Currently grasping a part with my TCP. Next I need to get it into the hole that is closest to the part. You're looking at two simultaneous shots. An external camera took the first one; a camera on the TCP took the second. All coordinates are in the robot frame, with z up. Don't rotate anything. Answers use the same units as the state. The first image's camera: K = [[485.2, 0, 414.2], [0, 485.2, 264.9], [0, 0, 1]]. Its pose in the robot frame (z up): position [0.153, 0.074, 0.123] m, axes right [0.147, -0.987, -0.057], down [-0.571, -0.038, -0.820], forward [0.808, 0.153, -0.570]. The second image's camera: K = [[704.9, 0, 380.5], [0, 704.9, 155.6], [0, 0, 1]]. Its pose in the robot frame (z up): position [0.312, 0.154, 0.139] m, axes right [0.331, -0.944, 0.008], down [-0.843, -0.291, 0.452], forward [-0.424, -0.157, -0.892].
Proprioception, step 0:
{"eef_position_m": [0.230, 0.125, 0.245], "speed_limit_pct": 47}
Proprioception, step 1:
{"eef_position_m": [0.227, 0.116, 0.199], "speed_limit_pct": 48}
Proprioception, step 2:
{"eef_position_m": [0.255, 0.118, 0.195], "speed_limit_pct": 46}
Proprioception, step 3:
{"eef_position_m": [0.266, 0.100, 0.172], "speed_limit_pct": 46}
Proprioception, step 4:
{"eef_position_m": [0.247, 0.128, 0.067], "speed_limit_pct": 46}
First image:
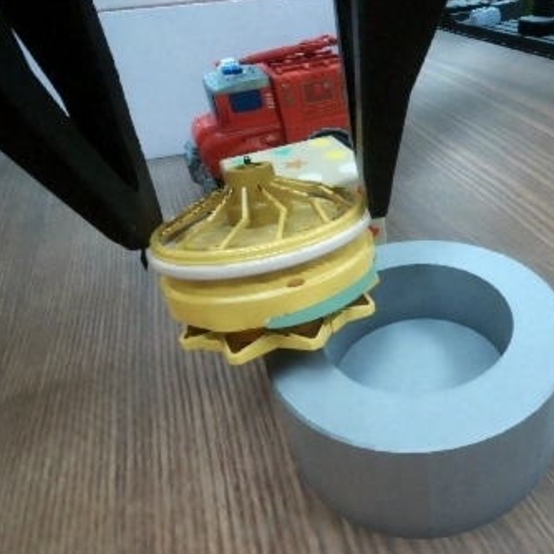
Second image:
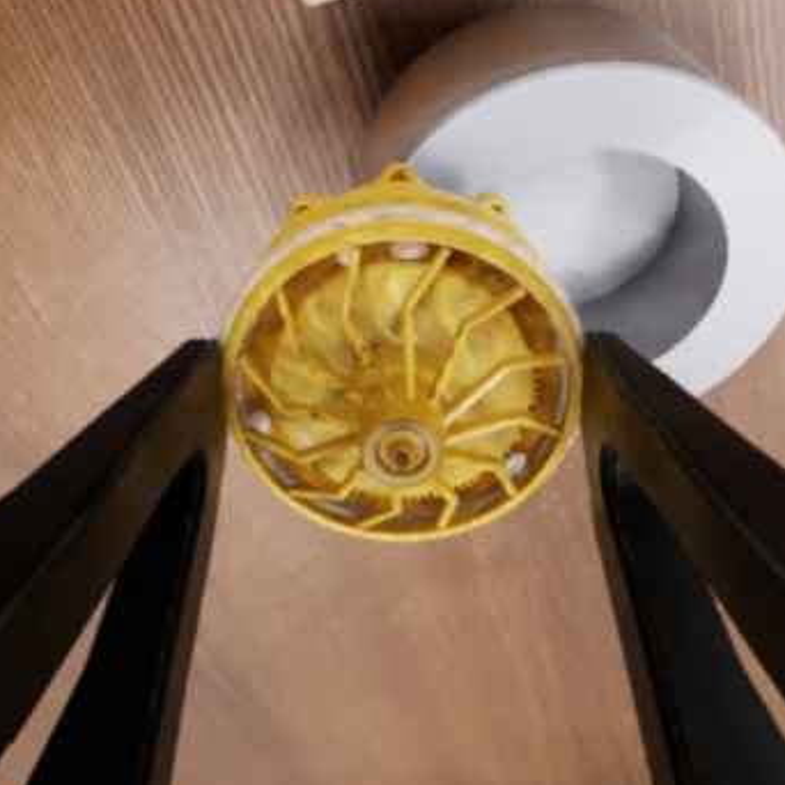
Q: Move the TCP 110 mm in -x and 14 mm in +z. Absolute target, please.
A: [0.137, 0.128, 0.081]

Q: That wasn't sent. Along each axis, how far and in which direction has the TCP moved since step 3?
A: [-0.019, 0.028, -0.105]

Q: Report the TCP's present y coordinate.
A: 0.128 m

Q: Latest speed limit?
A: 46%

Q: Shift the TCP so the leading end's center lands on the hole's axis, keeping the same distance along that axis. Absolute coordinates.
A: [0.256, 0.096, 0.067]
